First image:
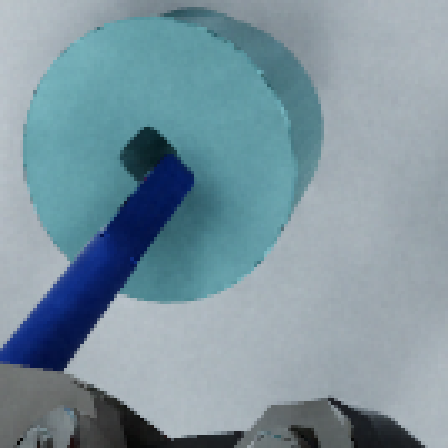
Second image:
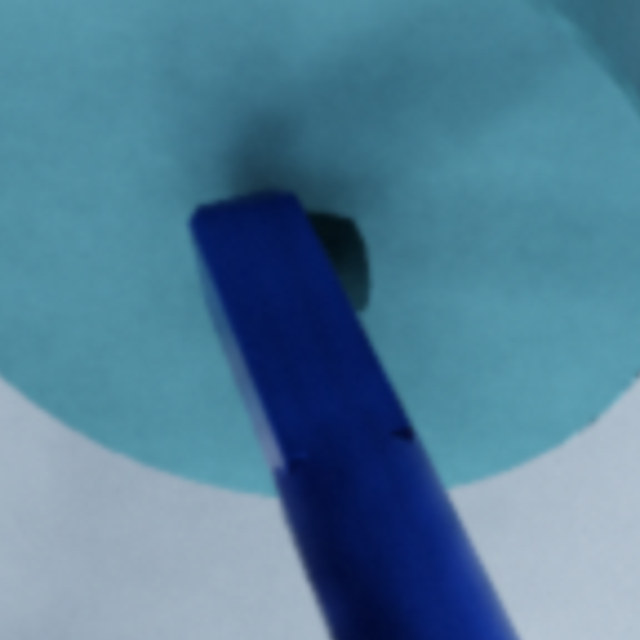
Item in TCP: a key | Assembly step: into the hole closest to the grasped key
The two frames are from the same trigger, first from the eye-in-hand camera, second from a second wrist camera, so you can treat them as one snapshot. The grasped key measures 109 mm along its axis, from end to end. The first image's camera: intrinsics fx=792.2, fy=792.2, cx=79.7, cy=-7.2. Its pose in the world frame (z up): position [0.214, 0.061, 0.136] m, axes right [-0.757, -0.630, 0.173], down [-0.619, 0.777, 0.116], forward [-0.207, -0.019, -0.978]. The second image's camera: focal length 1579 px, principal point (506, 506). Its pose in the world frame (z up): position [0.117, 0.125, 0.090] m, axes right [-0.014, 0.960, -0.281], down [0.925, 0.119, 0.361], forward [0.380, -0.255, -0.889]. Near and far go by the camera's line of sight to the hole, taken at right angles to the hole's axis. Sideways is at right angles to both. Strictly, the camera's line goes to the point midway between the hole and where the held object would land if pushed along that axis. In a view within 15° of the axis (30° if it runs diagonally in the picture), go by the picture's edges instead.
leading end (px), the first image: (175, 171)
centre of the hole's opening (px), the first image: (149, 158)
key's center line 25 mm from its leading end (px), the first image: (121, 242)
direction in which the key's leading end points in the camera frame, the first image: [0.49, -0.33, 0.81]
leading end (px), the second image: (241, 230)
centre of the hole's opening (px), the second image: (296, 266)
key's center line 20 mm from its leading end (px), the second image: (313, 393)
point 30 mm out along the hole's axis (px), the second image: (248, 585)
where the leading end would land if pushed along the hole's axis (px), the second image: (245, 208)
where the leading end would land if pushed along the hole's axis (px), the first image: (178, 169)

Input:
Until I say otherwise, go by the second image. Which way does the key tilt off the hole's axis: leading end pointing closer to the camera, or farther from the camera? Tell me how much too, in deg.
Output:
14° farther

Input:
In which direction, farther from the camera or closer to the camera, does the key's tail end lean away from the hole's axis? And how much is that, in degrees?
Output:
14° closer

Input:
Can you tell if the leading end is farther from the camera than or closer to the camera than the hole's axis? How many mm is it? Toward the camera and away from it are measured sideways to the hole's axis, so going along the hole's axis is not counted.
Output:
5 mm closer

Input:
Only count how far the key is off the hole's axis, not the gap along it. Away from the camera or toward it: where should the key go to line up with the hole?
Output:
Away from it

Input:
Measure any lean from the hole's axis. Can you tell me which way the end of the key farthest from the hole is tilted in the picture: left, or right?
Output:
Right

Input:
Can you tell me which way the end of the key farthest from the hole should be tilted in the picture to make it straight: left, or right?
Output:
Left

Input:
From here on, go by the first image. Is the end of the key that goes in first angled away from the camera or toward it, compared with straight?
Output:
toward

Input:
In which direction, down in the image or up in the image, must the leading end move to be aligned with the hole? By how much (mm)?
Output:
5 mm up
